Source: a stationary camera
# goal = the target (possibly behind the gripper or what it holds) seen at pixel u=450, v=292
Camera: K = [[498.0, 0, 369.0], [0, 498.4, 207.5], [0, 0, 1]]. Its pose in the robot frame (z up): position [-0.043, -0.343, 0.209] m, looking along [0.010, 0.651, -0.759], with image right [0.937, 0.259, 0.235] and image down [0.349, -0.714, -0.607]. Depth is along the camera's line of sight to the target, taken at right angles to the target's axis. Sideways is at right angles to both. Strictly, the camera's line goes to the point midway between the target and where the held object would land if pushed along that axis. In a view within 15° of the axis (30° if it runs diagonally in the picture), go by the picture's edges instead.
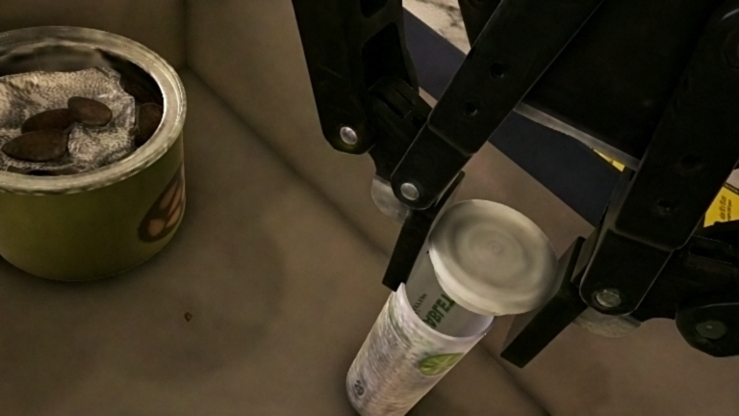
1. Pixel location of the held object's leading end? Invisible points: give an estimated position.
(481, 271)
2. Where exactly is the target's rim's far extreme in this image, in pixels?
(473, 263)
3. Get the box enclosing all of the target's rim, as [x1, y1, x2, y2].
[404, 251, 496, 337]
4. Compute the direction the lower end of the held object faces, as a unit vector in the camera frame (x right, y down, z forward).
[-0.18, 0.64, 0.74]
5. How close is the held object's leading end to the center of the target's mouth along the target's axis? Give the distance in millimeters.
10.1 mm
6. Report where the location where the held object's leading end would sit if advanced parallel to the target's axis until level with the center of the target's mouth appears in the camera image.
(467, 289)
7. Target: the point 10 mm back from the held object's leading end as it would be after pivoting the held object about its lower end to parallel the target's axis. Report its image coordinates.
(496, 251)
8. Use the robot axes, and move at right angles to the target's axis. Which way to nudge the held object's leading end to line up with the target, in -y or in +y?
-y
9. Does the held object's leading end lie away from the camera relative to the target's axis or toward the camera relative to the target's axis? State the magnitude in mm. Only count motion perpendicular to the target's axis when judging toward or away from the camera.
away, 4.5 mm
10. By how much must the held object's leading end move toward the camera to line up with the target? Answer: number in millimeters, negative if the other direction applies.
4.5
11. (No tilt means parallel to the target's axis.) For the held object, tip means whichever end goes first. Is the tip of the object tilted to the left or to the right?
The tip is tilted to the right.
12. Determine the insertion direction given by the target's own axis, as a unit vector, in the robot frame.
[0.00, 0.00, -1.00]
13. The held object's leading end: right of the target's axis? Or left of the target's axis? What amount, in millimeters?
right, 3.2 mm
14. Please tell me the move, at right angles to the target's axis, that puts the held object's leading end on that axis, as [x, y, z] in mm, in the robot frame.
[-4.6, -3.0, 0.0]
